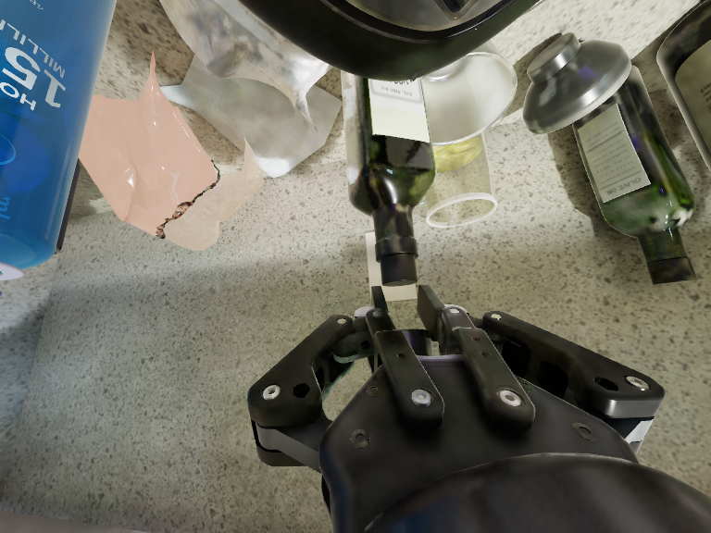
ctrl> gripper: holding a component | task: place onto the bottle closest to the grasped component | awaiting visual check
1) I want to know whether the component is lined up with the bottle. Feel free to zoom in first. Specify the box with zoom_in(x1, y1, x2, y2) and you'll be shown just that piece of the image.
zoom_in(360, 260, 470, 370)
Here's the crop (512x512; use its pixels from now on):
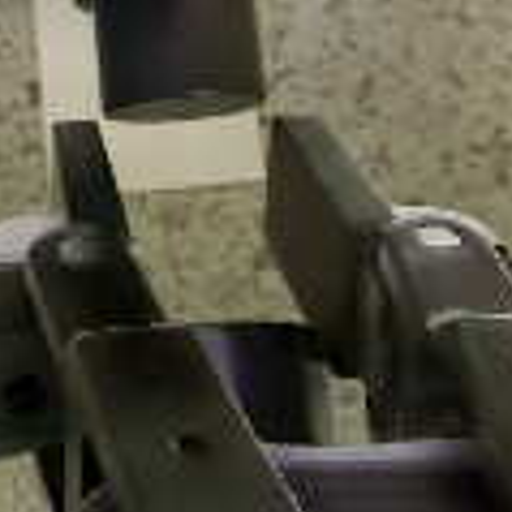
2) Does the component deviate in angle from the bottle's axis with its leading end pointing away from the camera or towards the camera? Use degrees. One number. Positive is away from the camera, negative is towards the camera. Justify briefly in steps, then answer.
If it were straight, the component would be seen about 92° from end-on
It's seen about 83° from end-on
Its back end leans 92 - 83 = 9° towards the camera, so its leading end points away from the camera
Answer: 9
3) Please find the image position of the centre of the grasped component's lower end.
(209, 336)
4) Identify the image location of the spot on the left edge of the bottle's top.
(100, 118)
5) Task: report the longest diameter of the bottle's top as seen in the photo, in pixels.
168 px
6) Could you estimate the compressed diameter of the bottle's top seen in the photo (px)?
26 px
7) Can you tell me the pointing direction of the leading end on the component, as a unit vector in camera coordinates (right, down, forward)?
[-0.02, -0.92, 0.39]
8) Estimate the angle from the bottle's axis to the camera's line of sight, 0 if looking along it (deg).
81°
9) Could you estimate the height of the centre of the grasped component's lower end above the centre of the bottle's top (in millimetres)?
32.3 mm
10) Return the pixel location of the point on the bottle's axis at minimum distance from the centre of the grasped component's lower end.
(208, 333)
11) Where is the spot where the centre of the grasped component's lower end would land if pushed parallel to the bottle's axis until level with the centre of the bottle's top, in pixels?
(183, 102)
